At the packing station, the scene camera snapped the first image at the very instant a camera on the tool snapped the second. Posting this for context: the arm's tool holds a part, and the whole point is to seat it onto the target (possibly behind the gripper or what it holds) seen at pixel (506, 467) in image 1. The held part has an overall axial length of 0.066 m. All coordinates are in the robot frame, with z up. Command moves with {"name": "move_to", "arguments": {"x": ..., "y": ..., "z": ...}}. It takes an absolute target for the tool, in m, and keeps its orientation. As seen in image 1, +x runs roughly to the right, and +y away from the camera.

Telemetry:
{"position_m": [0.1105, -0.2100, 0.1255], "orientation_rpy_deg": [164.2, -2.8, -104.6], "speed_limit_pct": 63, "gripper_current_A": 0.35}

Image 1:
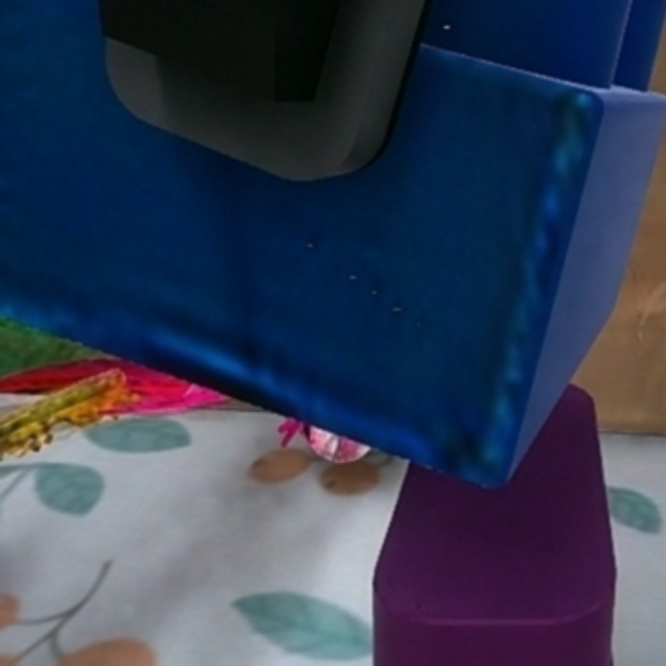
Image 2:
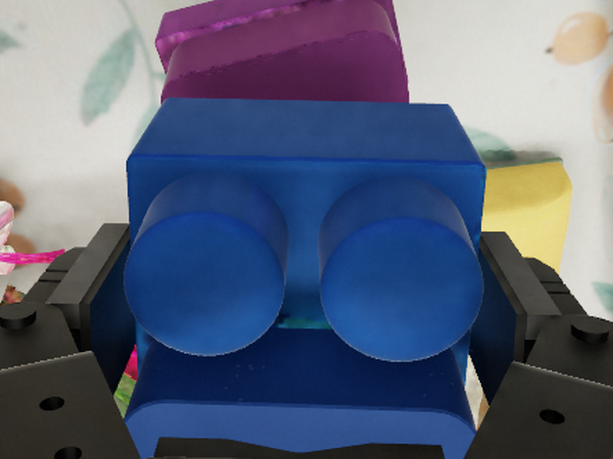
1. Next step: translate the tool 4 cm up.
{"name": "move_to", "arguments": {"x": 0.1105, "y": -0.2100, "z": 0.1655}}

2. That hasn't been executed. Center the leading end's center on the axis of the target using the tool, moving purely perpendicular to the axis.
{"name": "move_to", "arguments": {"x": 0.1315, "y": -0.2115, "z": 0.1255}}
